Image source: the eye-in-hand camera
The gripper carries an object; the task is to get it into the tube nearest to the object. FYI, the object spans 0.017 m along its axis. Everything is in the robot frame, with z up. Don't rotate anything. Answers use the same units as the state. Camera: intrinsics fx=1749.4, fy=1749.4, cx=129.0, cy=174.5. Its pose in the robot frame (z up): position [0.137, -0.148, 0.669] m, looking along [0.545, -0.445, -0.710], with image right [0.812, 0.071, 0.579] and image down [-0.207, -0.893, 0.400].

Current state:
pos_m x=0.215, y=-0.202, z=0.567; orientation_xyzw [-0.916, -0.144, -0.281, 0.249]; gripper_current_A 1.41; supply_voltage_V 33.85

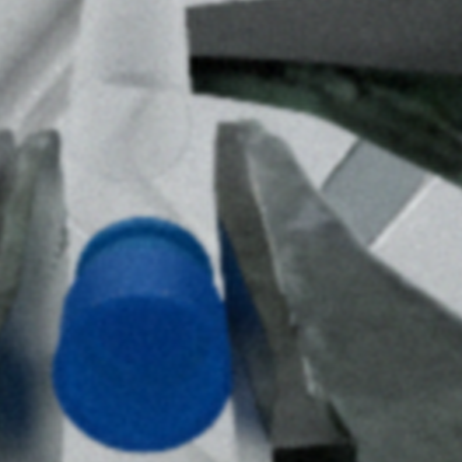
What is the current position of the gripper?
x=0.215, y=-0.202, z=0.567

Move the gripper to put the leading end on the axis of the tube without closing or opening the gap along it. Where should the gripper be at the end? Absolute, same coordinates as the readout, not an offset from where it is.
x=0.214, y=-0.200, z=0.566

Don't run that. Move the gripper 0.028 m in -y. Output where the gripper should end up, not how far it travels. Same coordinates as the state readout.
x=0.215, y=-0.230, z=0.567
